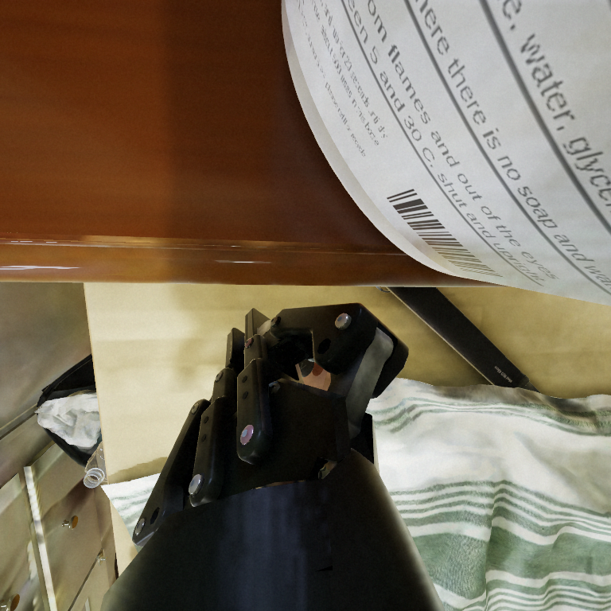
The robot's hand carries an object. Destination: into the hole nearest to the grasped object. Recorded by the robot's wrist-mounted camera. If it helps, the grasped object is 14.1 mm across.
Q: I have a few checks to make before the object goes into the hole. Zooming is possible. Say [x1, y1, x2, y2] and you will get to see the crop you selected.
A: [280, 330, 380, 430]
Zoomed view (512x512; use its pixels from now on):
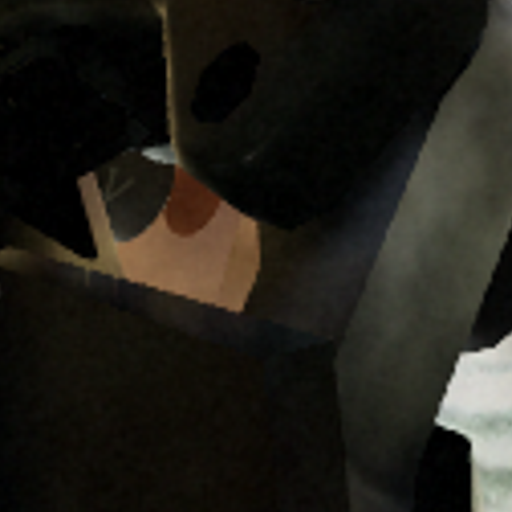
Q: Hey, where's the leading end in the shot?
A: (148, 200)
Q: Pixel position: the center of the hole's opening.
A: (195, 181)
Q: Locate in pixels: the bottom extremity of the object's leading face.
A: (123, 246)
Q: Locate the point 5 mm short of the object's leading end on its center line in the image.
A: (120, 182)
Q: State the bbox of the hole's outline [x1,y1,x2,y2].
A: [162, 127, 229, 236]
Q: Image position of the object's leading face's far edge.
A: (123, 191)
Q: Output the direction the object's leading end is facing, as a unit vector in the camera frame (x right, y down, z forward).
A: [0.73, 0.55, 0.41]
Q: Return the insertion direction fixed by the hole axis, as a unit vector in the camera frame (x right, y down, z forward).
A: [0.81, 0.37, 0.44]
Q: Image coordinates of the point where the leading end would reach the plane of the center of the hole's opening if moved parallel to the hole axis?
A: (195, 217)
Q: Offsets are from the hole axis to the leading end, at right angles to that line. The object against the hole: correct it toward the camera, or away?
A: away
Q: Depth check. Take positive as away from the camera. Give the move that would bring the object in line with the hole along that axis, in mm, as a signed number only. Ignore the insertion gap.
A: +2.6
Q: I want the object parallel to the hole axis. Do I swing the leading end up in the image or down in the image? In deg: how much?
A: 11.4° up
